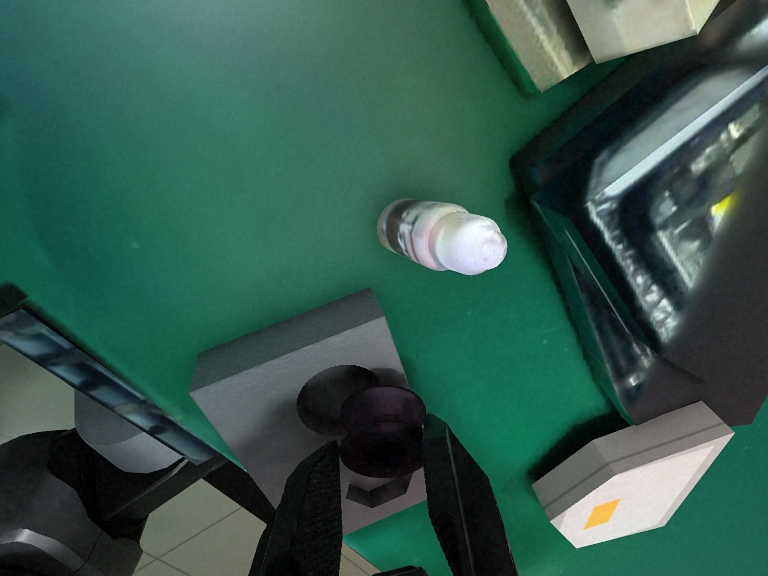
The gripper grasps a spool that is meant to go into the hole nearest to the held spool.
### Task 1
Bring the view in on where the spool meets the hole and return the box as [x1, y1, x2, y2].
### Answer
[220, 260, 470, 510]
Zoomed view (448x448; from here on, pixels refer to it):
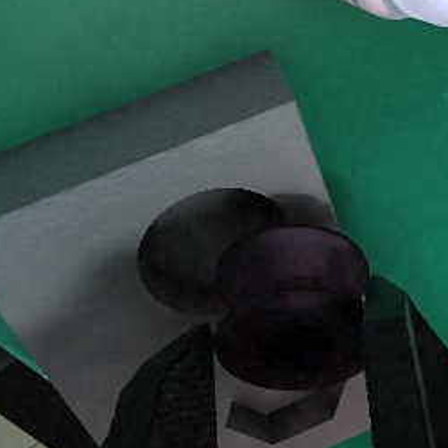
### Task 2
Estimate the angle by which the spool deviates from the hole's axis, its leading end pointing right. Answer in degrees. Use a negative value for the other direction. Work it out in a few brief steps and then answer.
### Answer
Leading end at x=292, y=275
10 mm back along its center line: x=294, y=318
If it were straight, that would be at x=304, y=311
The difference has a component of 11.1 px left
At about 4.99 px/mm, that's 11.1 / 4.99 = 2.2 mm
Its back end leans asin(2.2 / 10) = 13° that way, so its leading end points right
So: 13
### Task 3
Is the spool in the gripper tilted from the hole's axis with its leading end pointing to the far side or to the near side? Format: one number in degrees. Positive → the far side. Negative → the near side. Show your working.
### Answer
If it were straight, the spool would be seen about 46° from end-on
It's seen about 54° from end-on
Its back end leans 54 - 46 = 8° to the far side, so its leading end points to the near side
So: -8
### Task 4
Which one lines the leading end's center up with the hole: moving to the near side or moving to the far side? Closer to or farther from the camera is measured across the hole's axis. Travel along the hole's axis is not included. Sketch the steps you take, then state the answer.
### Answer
Leading end at x=292, y=275, hole at x=217, y=254
Gap along the axis ≈ 14.4 mm
Pushed straight in, it lands at x=276, y=231
Its miss has a component of 3.6 px to the near side
Scale that way ≈ 3.29 px/mm
Offset = 3.6 / 3.29 = 1.1 mm
So: far side
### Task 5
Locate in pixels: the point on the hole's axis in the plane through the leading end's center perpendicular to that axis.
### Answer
x=228, y=300
